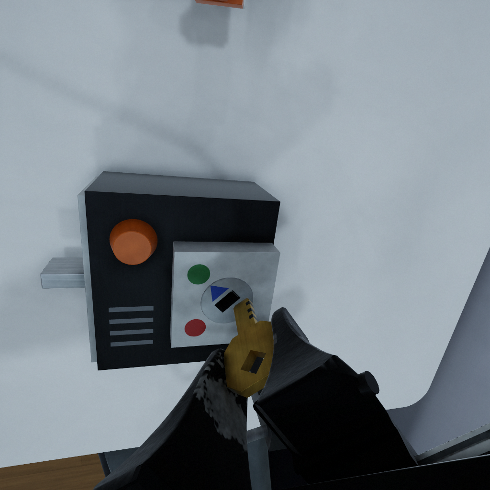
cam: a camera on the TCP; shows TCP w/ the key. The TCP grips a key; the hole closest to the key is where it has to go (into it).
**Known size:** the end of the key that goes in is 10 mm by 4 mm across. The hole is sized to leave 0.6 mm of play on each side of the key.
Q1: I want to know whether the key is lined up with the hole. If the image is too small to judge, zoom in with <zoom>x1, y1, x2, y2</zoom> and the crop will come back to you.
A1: <zoom>170, 250, 280, 360</zoom>
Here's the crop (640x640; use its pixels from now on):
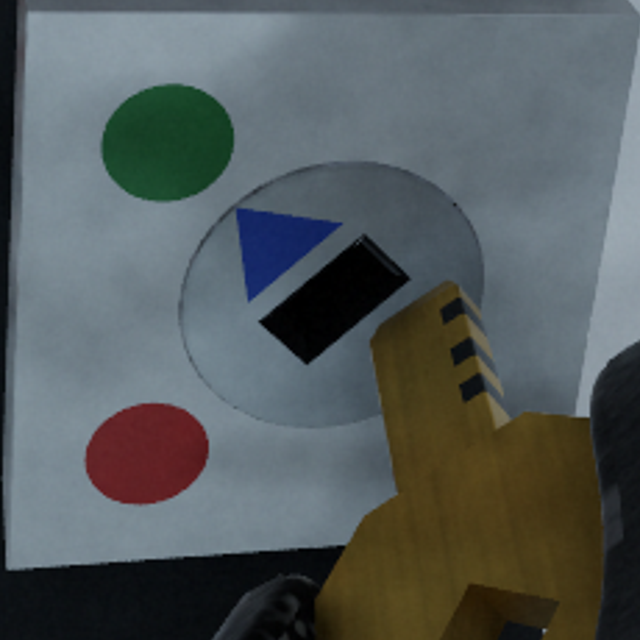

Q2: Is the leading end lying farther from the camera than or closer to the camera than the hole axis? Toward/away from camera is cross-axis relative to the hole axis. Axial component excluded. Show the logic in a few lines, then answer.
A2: Leading end at (419, 307), hole at (335, 300)
Gap along the axis ≈ 7.5 mm
Pushed straight in, it lands at (401, 265)
Its miss has a component of 7.5 px closer to the camera
Scale that way ≈ 8.63 px/mm
Offset = 7.5 / 8.63 = 0.9 mm
Final answer: closer

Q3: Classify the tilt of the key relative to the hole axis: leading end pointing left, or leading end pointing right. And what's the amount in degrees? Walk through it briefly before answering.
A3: Leading end at (419, 307)
30 mm back along its center line: (472, 531)
If it were straight, that would be at (509, 518)
The difference has a component of 39.9 px left
At about 12.88 px/mm, that's 39.9 / 12.88 = 3.1 mm
Its rear end leans asin(3.1 / 30) = 6° that way, so its leading end points right
Final answer: 6° right

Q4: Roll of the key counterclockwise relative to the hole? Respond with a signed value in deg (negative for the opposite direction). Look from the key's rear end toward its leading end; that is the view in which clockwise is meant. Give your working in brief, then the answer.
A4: Across its leading end, its midline runs from (380, 333) to (459, 281)
Matched to the hole, that would run from (381, 335) to (457, 279)
So it's rolled about 3° clockwise
Final answer: -3

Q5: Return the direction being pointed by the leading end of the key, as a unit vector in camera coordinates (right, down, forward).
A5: [-0.15, -0.42, 0.90]

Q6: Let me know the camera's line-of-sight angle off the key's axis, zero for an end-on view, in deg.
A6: 36

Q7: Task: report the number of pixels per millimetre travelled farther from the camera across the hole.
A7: 8.6

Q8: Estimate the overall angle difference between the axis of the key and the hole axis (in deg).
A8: 6
